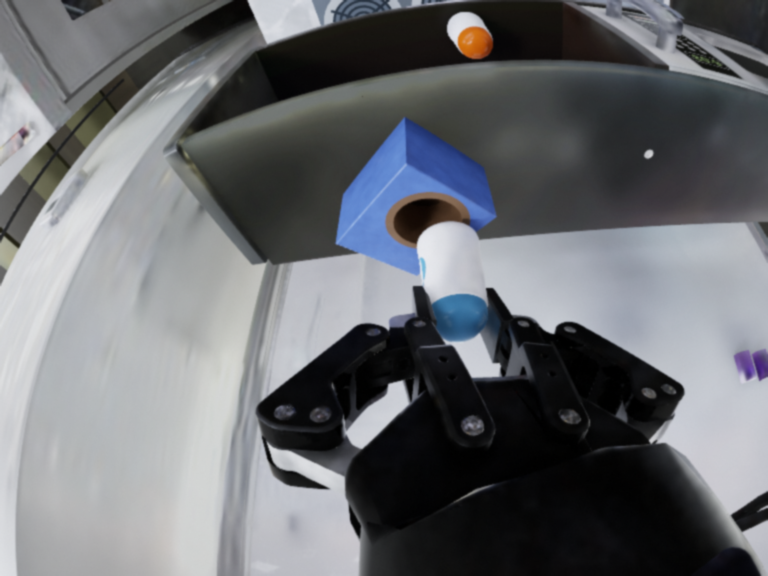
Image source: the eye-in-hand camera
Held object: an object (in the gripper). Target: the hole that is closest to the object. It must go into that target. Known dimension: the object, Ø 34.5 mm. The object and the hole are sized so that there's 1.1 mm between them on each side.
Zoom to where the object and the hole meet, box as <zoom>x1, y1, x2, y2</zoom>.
<zoom>320, 120, 550, 350</zoom>
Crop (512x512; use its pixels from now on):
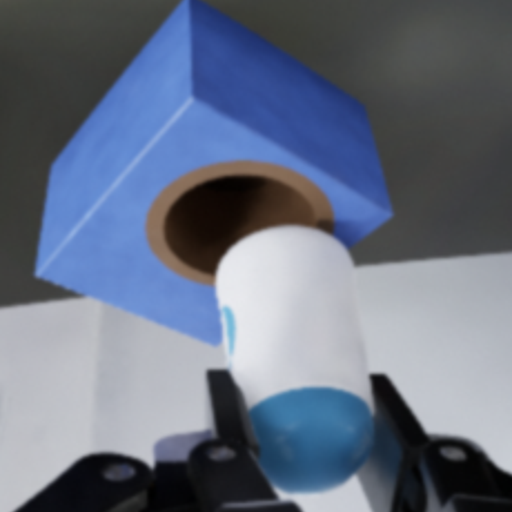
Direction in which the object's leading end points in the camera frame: [0.02, -0.80, 0.61]
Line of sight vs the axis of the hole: 47.9°
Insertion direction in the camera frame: [0.03, -0.85, 0.52]
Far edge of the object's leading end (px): (286, 314)
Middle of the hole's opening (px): (240, 230)
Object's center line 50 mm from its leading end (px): (308, 443)
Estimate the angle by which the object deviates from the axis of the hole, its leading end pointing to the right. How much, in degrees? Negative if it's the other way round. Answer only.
-1.9
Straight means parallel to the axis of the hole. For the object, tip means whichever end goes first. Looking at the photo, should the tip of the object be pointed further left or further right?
It should be pointed further right.
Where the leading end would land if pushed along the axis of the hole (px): (282, 260)
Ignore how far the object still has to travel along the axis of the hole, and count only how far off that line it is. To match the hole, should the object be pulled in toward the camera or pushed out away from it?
Pulled in
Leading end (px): (284, 271)
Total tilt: 6.0°
